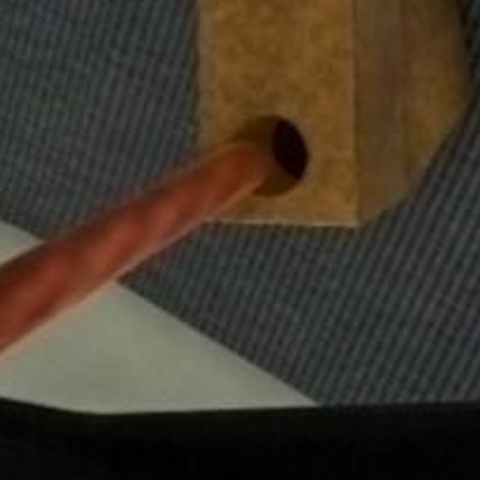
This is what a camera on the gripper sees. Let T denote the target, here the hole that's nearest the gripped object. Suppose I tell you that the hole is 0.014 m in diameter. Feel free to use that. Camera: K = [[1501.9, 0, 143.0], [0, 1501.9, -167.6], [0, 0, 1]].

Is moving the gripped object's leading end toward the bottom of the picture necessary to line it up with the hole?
no

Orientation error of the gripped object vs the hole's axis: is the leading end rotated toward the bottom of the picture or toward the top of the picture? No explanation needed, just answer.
up

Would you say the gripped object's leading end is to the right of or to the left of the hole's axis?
left

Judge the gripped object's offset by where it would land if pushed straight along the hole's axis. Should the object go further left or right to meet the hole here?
right

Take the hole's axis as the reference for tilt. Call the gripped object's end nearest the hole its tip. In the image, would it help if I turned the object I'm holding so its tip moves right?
No

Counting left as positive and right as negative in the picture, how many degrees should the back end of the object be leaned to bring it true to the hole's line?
-2°

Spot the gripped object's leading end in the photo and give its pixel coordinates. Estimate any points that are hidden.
(244, 164)

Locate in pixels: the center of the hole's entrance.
(267, 155)

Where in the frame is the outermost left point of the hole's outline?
(228, 154)

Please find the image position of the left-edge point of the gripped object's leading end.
(221, 164)

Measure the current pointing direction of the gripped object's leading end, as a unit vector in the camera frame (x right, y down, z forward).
[0.35, 0.04, 0.94]

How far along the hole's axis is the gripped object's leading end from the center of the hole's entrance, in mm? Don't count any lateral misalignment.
Can't tell exactly when looking along the axis: about 0 to 27 mm. A side view would help.

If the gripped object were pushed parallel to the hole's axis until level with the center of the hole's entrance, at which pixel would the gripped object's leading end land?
(256, 161)
